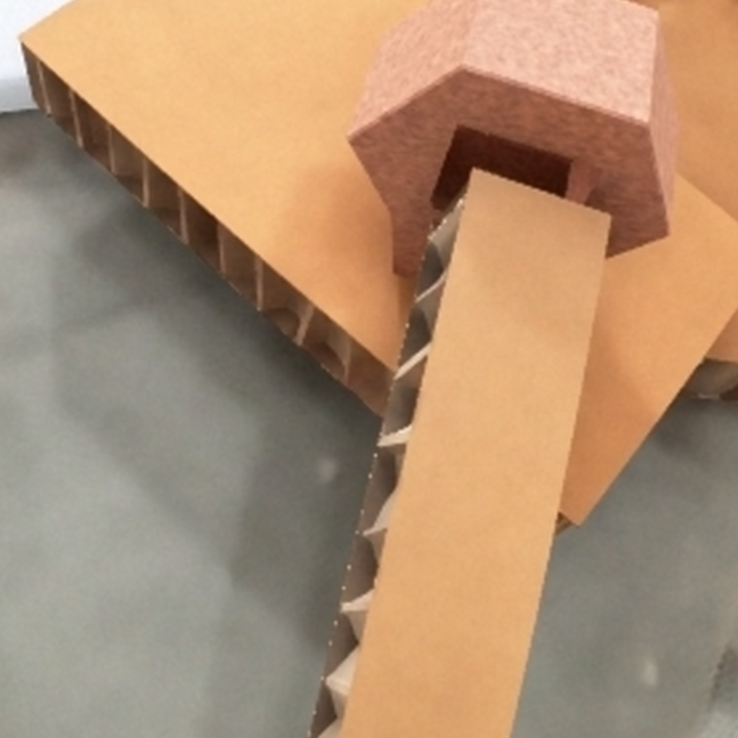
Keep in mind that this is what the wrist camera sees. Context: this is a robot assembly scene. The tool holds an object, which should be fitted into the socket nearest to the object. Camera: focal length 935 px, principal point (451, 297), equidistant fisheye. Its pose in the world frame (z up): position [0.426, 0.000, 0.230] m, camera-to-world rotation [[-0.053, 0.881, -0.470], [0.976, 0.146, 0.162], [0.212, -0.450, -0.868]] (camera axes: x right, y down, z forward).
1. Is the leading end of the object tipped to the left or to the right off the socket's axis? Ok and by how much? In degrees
right, 1°
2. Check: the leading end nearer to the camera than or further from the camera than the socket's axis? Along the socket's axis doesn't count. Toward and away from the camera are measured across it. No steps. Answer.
further
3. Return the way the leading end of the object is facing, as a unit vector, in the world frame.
[-0.98, 0.13, 0.18]
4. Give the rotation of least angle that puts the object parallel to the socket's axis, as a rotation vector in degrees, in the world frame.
[-1, -10, -1]
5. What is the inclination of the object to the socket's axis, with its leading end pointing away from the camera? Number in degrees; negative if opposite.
-10
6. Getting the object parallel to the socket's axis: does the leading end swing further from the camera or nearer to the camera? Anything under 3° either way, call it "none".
further
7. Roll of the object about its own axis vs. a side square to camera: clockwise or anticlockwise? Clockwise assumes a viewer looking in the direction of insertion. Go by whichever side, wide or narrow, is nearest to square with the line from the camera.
clockwise
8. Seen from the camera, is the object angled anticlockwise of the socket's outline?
No
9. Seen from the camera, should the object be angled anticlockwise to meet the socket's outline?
Yes
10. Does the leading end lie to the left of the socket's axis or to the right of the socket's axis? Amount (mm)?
right, 2.2 mm
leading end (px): (518, 217)
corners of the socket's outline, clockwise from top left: (457, 124), (604, 169), (557, 245), (427, 207)
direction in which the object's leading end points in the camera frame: [0.21, -0.92, 0.32]
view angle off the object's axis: 65°
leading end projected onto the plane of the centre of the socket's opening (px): (521, 199)
